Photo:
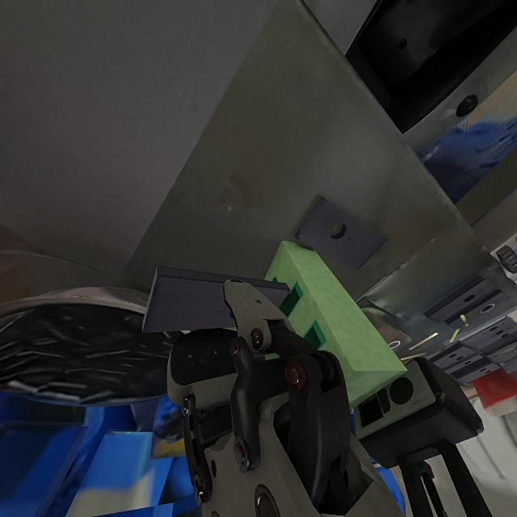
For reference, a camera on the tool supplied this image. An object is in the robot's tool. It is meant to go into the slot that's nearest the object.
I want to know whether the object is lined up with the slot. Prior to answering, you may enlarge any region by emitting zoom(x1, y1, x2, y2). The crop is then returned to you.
zoom(100, 190, 350, 440)
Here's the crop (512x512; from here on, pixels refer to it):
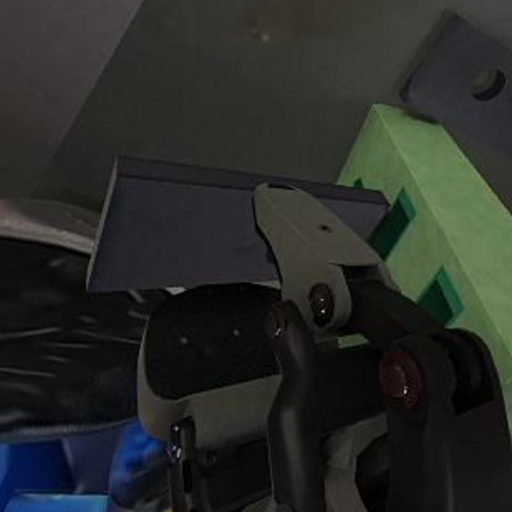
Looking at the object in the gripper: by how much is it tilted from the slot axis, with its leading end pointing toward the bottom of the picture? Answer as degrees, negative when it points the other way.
-5
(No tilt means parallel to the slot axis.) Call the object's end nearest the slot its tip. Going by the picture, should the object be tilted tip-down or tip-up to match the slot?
tip-down
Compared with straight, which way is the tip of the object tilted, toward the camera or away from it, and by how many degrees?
Away from the camera, 15°
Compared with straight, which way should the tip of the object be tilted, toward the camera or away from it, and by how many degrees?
Toward the camera, 15°
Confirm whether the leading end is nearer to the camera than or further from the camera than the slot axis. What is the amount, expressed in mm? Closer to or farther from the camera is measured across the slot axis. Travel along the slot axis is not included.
4.5 mm further
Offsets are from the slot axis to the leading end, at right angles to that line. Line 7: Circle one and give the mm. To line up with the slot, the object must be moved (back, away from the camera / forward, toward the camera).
Forward, toward the camera, 4.5 mm
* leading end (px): (359, 235)
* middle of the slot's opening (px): (378, 251)
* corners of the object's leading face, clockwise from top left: (380, 190), (391, 205), (339, 277), (331, 261)
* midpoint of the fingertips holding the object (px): (246, 229)
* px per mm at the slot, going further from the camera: 1.1
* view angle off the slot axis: 62°
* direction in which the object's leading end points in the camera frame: [0.82, 0.14, 0.56]
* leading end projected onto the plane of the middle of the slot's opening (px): (374, 237)
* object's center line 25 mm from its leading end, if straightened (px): (307, 229)
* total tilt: 16°
